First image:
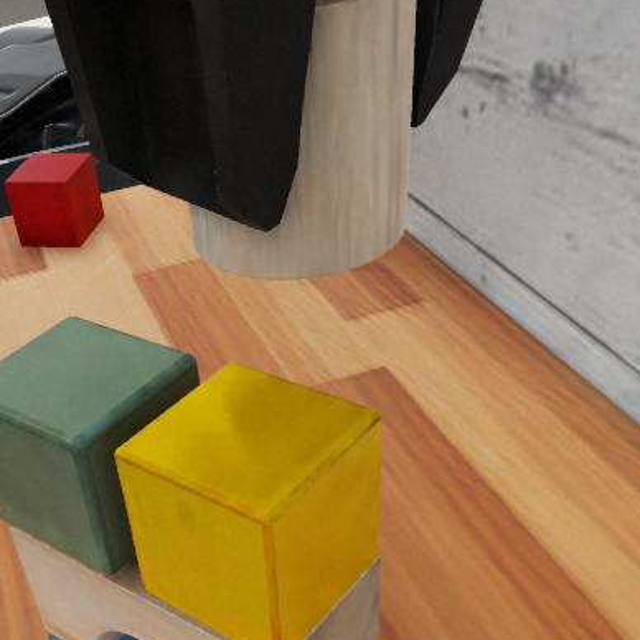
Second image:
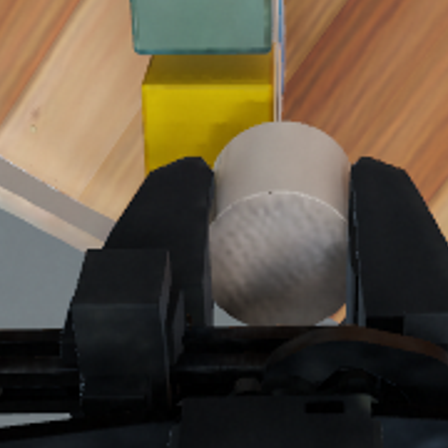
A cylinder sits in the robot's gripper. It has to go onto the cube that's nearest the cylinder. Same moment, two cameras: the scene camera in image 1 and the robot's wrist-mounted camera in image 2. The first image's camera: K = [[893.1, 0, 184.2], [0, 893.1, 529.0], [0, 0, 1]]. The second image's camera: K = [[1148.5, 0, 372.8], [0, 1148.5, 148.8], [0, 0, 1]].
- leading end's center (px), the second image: (283,186)
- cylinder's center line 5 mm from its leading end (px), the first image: (296,194)
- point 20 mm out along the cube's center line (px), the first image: (234,302)
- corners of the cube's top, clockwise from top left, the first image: (108,450), (230,355), (386,408), (267,522)
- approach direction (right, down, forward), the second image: [-0.05, -0.42, 0.90]
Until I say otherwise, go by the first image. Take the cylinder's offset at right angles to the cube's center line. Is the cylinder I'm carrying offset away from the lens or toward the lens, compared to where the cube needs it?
It's offset away from the lens.
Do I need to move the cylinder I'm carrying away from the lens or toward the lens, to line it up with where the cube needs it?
I need to move it toward the lens.
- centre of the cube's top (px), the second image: (208,145)
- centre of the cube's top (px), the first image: (246,429)
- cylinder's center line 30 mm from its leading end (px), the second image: (280,264)
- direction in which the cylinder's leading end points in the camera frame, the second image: [-0.06, -0.43, 0.90]
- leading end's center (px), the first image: (297,230)
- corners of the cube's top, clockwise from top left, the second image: (138,84), (273,86), (274,203), (145,203)
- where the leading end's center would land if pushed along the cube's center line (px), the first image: (303,369)
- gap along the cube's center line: 22 mm
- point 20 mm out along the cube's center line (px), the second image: (200,188)
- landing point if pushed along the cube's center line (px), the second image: (285,139)
